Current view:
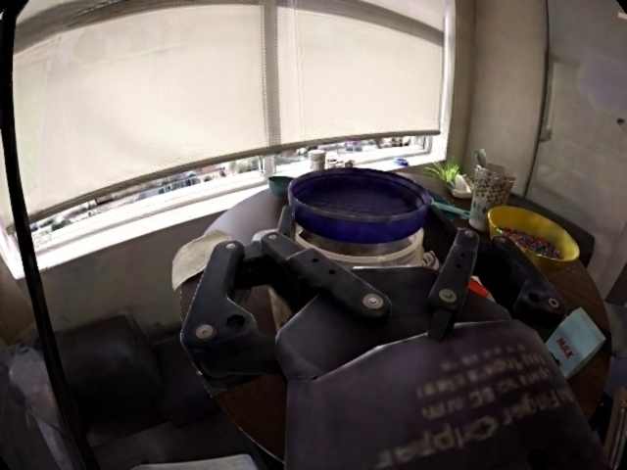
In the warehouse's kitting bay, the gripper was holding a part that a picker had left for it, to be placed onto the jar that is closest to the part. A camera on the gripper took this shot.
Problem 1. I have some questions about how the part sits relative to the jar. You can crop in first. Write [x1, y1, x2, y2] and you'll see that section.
[240, 110, 460, 330]
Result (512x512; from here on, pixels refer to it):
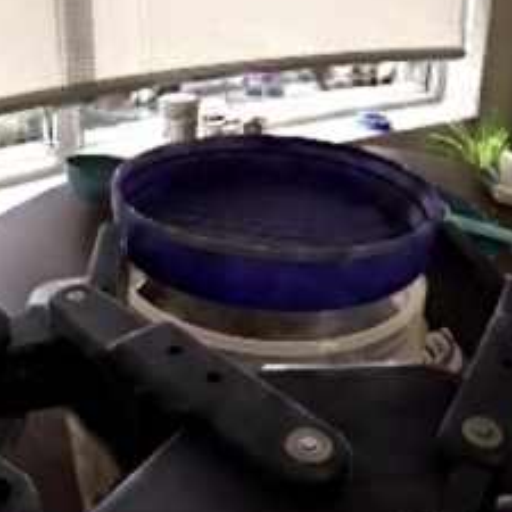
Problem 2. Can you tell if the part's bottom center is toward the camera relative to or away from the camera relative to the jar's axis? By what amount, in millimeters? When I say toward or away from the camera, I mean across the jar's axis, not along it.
away, 5.3 mm
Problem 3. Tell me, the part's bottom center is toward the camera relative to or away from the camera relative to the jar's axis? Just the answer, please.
away
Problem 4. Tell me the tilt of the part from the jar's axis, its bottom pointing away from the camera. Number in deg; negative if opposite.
-1
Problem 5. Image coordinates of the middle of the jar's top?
[271, 252]
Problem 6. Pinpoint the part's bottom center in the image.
[273, 231]
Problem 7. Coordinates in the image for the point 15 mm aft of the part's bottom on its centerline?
[276, 182]
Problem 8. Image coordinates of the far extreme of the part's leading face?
[276, 179]
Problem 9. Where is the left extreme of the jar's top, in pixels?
[116, 241]
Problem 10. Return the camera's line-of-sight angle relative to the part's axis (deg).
66 deg
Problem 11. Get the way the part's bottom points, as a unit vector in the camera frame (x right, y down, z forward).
[0.01, 0.86, 0.50]
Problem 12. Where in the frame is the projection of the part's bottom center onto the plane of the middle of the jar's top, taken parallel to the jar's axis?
[272, 244]
